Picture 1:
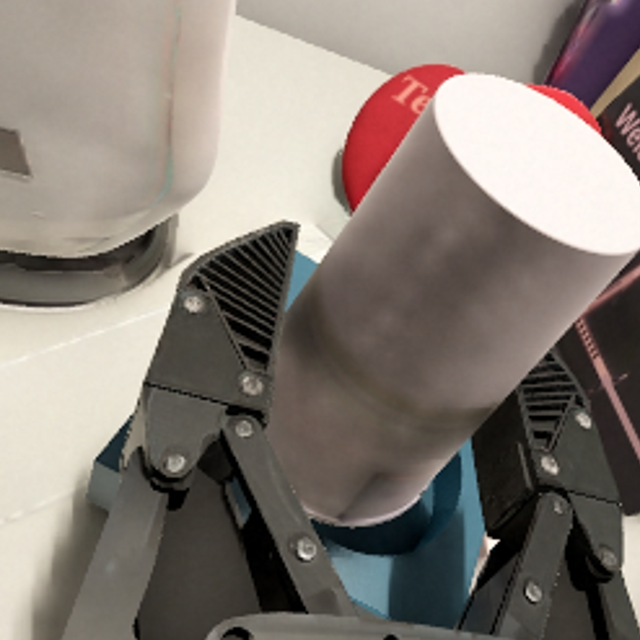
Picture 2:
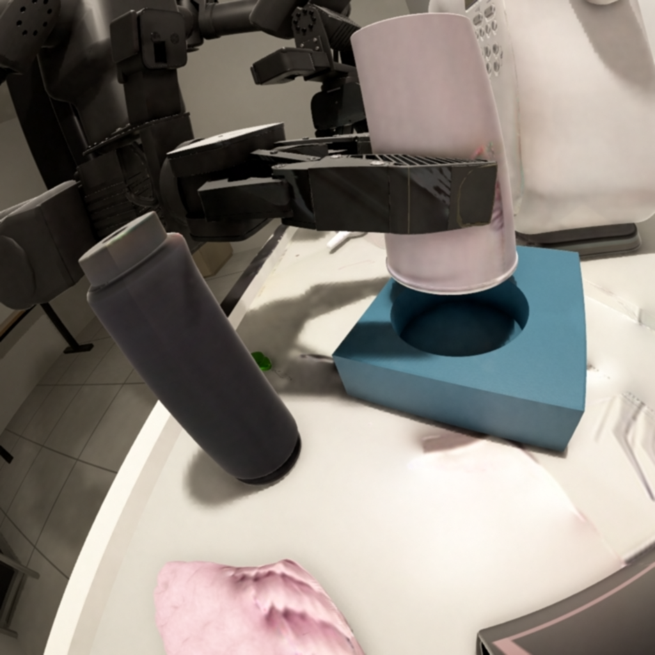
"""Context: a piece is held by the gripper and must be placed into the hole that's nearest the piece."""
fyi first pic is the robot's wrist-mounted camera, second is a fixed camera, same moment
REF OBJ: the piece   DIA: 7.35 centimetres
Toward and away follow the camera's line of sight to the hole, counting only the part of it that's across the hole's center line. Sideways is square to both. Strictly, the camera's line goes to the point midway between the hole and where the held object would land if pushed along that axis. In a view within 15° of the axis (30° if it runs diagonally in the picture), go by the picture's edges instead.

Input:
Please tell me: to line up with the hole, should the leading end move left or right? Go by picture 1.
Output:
right
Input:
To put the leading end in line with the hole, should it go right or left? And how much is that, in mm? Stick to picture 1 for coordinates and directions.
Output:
15.9 mm right
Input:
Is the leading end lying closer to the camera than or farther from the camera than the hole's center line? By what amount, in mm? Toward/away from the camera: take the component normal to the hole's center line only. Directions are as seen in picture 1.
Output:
11.9 mm closer
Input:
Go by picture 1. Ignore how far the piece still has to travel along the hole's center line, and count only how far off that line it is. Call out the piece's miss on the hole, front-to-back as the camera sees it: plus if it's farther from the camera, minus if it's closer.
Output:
-11.9 mm
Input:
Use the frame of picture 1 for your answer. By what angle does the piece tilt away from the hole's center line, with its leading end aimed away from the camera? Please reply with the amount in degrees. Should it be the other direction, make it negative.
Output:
-1.5
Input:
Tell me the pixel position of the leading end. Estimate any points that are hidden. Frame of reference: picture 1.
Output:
(340, 419)
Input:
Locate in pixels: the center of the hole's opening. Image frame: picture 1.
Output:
(373, 450)
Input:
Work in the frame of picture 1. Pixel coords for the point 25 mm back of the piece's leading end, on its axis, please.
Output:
(369, 381)
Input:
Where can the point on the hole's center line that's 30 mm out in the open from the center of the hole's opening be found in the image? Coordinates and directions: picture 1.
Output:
(408, 413)
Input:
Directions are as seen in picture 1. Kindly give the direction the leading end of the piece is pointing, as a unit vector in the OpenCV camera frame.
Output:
[-0.44, 0.60, 0.67]
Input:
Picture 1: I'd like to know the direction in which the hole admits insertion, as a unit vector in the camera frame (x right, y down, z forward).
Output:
[-0.44, 0.58, 0.69]
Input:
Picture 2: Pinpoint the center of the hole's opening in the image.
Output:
(459, 306)
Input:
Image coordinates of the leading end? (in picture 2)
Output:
(452, 257)
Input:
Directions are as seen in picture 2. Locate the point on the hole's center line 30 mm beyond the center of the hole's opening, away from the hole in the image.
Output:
(455, 256)
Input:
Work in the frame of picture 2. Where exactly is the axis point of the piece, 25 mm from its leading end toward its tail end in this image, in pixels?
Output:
(448, 215)
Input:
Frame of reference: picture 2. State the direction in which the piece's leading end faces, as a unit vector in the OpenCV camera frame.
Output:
[0.26, 0.76, 0.59]
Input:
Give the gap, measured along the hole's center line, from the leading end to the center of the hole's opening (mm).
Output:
18.5
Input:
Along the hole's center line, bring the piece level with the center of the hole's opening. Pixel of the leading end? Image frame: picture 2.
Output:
(454, 285)
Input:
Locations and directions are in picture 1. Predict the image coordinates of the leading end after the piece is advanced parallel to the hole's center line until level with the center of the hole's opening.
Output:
(322, 442)
